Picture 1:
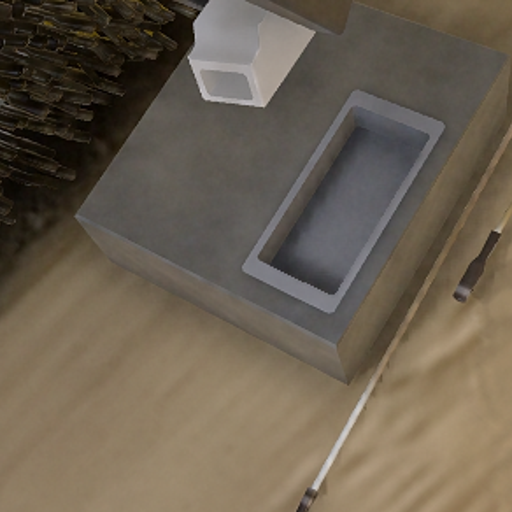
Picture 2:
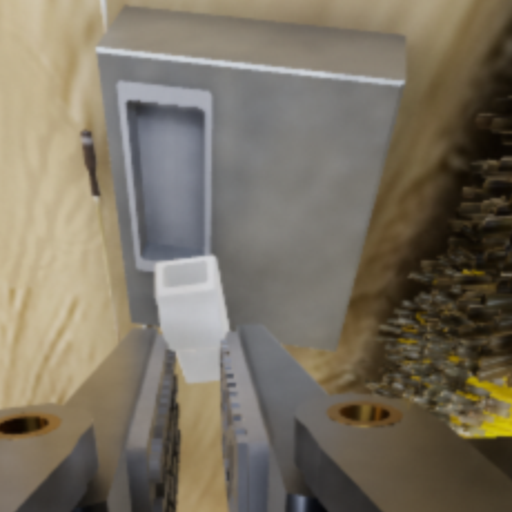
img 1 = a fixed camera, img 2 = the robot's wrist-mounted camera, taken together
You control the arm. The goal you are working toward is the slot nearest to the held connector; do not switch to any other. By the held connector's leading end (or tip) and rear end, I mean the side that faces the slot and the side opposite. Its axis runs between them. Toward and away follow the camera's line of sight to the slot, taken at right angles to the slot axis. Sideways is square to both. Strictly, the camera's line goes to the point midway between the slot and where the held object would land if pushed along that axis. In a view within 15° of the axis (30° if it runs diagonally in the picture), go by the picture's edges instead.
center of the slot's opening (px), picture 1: [343, 196]
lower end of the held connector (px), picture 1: [277, 42]
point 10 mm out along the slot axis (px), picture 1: [336, 164]
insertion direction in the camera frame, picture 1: [0.22, 0.36, 0.91]
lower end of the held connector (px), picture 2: [198, 310]
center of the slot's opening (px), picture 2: [169, 193]
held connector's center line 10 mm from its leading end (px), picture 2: [200, 358]
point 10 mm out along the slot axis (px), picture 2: [157, 222]
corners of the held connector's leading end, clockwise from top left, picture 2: [154, 260], [215, 252], [233, 350], [185, 356]
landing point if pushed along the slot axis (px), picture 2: [222, 229]
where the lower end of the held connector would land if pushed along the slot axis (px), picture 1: [304, 141]

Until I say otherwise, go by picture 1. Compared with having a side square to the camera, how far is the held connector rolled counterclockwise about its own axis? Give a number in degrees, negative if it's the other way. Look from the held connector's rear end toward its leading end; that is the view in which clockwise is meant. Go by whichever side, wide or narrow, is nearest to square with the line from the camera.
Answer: -35

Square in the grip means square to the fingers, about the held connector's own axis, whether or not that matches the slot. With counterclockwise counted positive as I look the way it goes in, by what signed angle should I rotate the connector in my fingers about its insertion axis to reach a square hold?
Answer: -8°

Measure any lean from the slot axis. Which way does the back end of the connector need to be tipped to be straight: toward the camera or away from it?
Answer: The back end needs to be tipped toward the camera.

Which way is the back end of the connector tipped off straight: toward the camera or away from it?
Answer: The back end is tipped away from the camera.

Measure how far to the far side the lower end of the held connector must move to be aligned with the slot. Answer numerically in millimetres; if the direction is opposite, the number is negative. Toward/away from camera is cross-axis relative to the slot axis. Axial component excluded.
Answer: -11.8

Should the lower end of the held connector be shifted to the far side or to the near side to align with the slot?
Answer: near side

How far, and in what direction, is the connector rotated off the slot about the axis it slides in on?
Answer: 8 degrees counterclockwise

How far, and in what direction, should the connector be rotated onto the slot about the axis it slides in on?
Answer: 8 degrees clockwise

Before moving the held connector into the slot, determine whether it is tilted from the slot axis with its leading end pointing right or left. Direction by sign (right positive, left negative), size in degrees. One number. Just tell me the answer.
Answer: 0

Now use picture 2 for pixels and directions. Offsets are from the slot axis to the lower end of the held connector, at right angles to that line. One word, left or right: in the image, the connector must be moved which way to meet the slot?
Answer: left

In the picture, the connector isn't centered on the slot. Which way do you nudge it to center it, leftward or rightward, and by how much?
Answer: Leftward, 12.2 mm
